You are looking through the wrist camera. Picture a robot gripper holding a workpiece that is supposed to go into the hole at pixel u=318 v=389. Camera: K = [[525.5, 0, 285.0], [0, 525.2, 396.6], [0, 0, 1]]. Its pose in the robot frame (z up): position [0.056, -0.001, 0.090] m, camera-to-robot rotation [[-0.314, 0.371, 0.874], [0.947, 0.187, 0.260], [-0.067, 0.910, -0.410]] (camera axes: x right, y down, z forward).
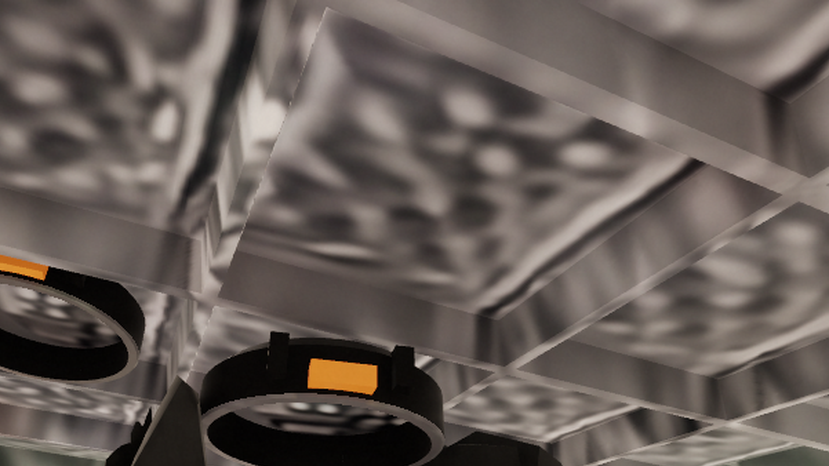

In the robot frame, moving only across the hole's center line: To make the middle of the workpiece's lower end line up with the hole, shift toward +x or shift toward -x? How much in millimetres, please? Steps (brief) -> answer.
Move to the right ≈ -0.5 mm, along [-0.35, 0.94, 0.00]
Move further from the camera ≈ 28.0 mm, along [0.94, 0.35, 0.00]
x: -0.5 × -0.35 + 28.0 × 0.94 = 26.5 mm
So: 26.5 mm +x

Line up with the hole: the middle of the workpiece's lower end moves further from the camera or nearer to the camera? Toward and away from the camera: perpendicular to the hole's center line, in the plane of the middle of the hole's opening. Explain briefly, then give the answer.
Leading end at [320, 388], hole at [318, 389]
Gap along the axis ≈ 13.0 mm
Pushed straight in, it lands at [322, 333]
Its miss has a component of 55.8 px nearer to the camera
Scale that way ≈ 1.99 px/mm
Offset = 55.8 / 1.99 = 28.0 mm
So: Further

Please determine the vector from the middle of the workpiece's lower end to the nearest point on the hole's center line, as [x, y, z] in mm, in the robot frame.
[26.4, 9.4, 0.0]

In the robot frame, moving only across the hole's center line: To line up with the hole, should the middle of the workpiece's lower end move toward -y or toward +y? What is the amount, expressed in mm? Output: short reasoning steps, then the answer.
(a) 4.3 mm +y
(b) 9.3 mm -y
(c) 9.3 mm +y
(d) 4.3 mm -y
Move to the right ≈ -0.5 mm, along [-0.35, 0.94, 0.00]
Move further from the camera ≈ 28.0 mm, along [0.94, 0.35, 0.00]
y: -0.5 × 0.94 + 28.0 × 0.35 = 9.3 mm
So: c

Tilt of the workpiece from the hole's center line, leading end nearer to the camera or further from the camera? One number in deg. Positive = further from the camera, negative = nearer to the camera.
-1

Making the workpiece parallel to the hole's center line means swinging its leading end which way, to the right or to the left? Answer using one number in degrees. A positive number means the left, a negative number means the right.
0

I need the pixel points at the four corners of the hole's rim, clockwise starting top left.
[213, 304], [496, 371], [382, 442], [176, 404]

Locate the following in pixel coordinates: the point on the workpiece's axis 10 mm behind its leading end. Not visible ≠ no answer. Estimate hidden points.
[317, 435]

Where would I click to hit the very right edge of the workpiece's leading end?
[431, 394]

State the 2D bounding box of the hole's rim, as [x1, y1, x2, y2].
[176, 304, 496, 442]

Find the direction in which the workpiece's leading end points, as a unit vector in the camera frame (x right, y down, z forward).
[0.07, -0.91, 0.40]
